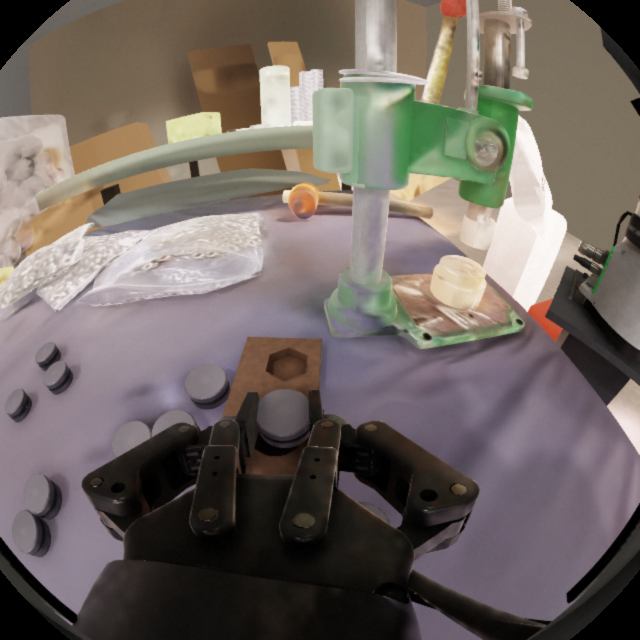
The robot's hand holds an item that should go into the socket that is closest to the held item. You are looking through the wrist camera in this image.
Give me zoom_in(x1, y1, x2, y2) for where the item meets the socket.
zoom_in(210, 350, 350, 490)
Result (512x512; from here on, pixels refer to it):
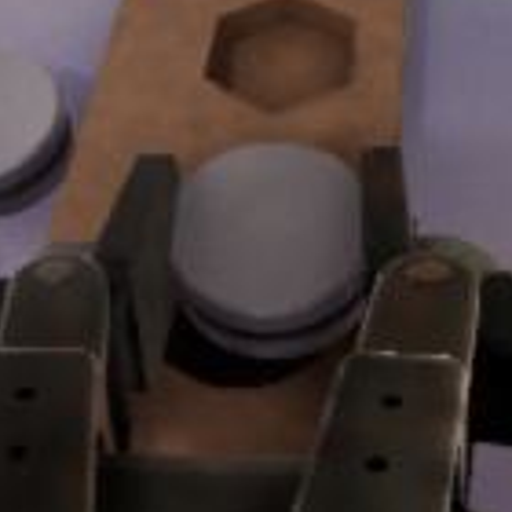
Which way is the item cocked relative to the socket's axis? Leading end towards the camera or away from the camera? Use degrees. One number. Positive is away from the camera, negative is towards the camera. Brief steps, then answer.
Leading end at x=276, y=275
10 mm back along its center line: x=271, y=242
If it were straight, that would be at x=270, y=245
The difference has a component of 2.4 px away from the camera
At about 5.2 px/mm, that's 2.4 / 5.2 = 0.5 mm
Its top leans asin(0.5 / 10) = 3° that way, so its leading end points towards the camera
Final answer: -3
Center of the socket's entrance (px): x=242, y=297
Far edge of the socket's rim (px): x=223, y=215
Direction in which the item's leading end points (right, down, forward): [0.00, 0.81, 0.59]
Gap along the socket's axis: 3.8 mm
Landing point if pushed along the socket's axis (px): x=279, y=285
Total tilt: 3°
